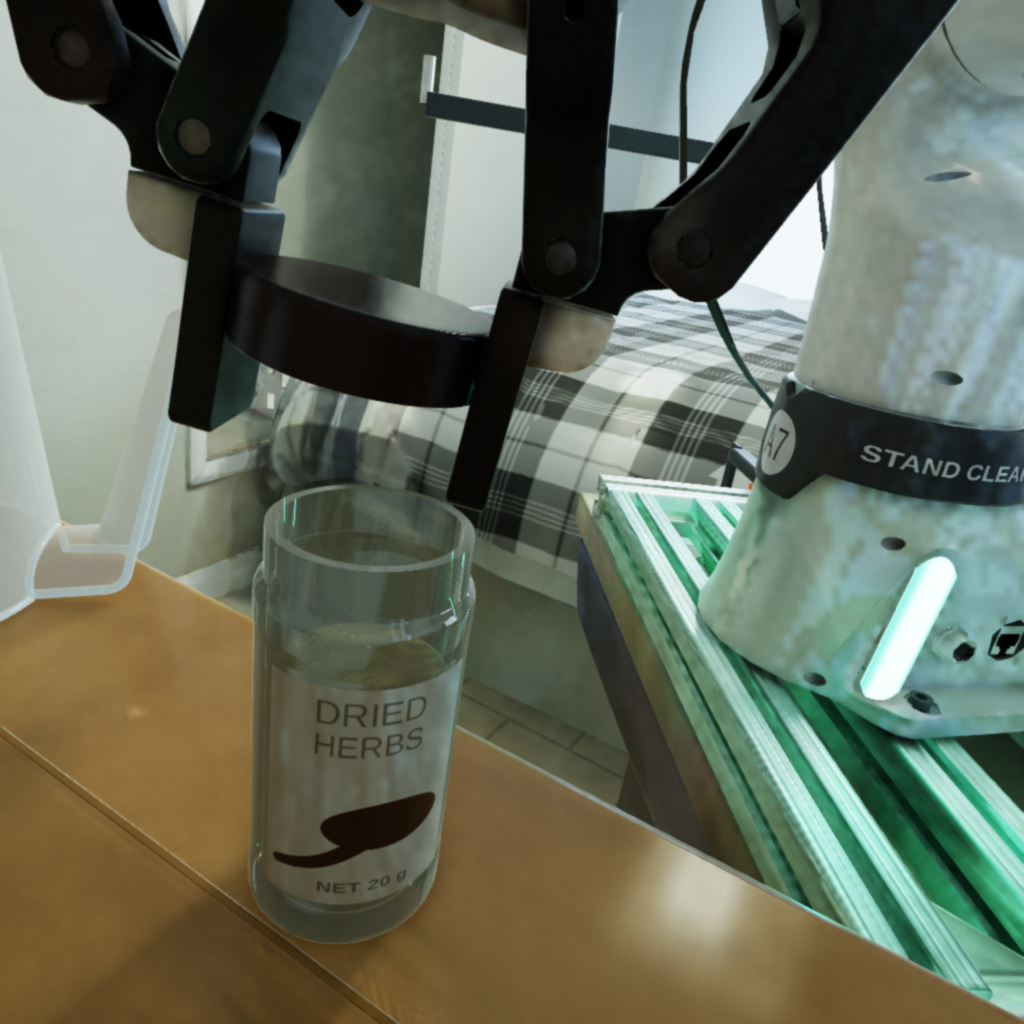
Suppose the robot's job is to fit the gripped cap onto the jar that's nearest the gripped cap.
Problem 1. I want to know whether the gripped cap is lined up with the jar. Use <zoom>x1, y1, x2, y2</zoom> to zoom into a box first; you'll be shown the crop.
<zoom>150, 210, 620, 680</zoom>
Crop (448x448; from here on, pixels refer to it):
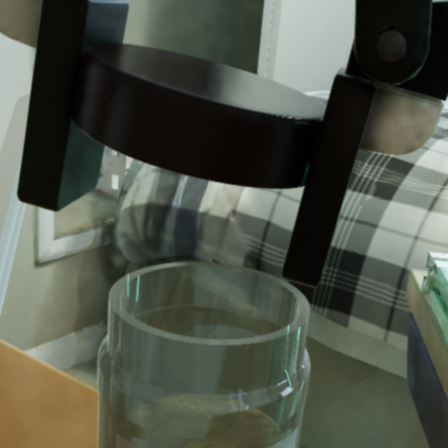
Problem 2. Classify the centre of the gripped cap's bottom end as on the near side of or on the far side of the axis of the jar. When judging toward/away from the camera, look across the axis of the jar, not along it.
Far side
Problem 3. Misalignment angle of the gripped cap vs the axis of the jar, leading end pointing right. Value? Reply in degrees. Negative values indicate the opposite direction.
-8
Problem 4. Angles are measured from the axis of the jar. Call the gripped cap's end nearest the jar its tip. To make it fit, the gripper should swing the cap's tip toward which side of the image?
Right
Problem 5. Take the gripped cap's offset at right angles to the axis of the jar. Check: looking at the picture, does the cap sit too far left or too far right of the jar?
Too far left
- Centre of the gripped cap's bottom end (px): x=200, y=144
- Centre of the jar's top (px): x=212, y=298
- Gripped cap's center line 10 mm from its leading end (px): x=212, y=90
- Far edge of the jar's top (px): x=213, y=262
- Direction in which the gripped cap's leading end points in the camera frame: [-0.28, 0.89, 0.37]
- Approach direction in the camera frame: [-0.15, 0.91, 0.38]
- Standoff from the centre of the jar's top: 29.2 mm
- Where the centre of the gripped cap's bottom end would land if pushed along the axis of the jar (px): x=190, y=290
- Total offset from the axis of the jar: 5.3 mm
